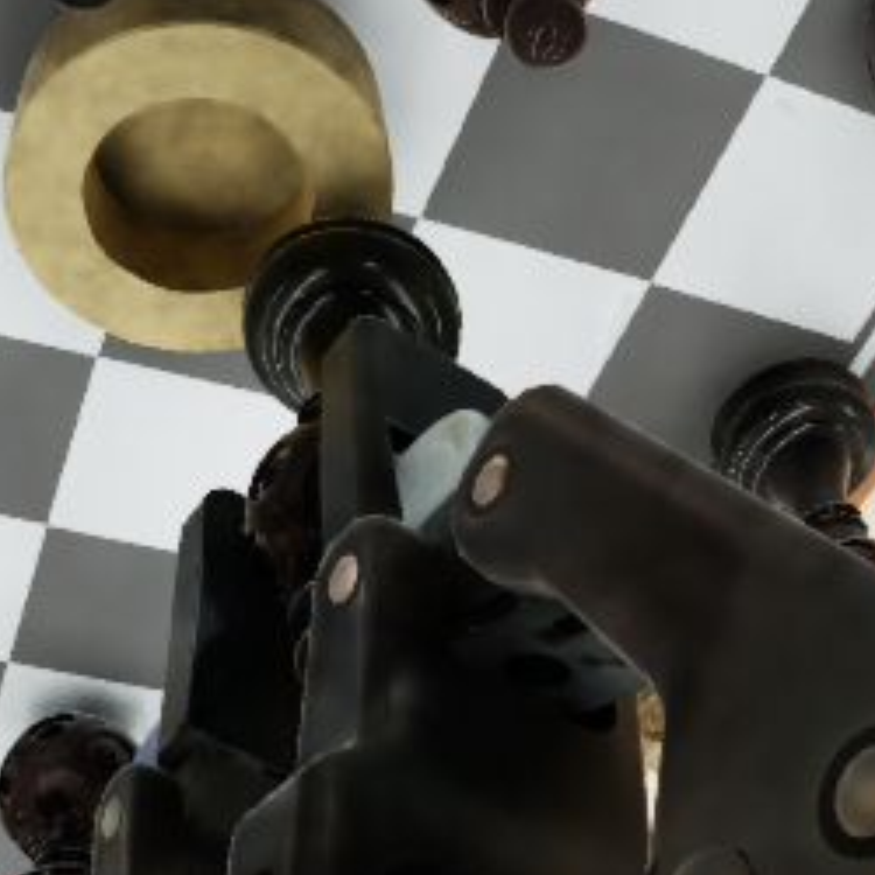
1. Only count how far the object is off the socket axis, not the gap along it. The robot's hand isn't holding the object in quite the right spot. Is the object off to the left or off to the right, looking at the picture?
It's off to the right.
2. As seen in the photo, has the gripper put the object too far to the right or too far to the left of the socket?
It has put it too far to the right.
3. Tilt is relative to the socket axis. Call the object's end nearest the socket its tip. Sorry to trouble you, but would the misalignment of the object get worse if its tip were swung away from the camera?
Yes
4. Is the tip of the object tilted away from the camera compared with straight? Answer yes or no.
yes
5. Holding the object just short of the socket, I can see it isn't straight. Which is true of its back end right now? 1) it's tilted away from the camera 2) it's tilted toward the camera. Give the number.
2
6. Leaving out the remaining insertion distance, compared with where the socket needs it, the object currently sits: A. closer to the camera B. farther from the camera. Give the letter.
B
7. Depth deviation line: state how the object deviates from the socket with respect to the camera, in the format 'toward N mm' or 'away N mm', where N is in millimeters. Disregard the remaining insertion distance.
away 12.5 mm
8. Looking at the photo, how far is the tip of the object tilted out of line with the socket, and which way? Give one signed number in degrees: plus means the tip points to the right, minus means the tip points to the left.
5°
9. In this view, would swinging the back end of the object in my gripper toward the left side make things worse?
Yes
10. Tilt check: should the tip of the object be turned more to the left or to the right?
left
